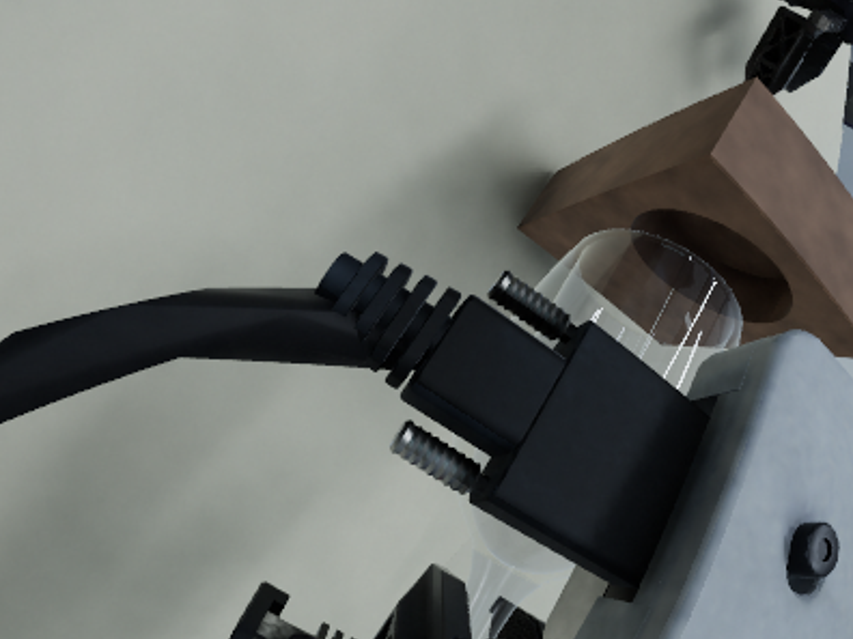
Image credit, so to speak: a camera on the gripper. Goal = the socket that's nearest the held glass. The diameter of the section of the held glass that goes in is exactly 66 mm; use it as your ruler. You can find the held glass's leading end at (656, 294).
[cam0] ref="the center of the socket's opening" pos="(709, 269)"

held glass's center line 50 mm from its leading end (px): (584, 425)
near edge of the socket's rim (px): (734, 230)
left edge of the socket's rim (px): (630, 226)
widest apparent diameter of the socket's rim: 180 px
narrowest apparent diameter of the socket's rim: 81 px
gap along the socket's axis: 34.3 mm
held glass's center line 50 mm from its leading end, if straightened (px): (578, 429)
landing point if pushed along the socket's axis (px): (701, 215)

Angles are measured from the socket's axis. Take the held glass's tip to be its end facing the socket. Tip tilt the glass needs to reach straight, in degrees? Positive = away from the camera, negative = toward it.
-10°

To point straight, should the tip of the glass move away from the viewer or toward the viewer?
toward

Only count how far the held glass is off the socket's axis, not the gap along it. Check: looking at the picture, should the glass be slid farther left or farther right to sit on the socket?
Farther right

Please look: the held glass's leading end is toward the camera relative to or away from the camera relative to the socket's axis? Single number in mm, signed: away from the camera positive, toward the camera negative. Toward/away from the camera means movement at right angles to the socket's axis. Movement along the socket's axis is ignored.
-33.0

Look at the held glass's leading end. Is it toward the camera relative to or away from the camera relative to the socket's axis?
toward

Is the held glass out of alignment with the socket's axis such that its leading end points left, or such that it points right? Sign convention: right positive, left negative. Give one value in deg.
-2
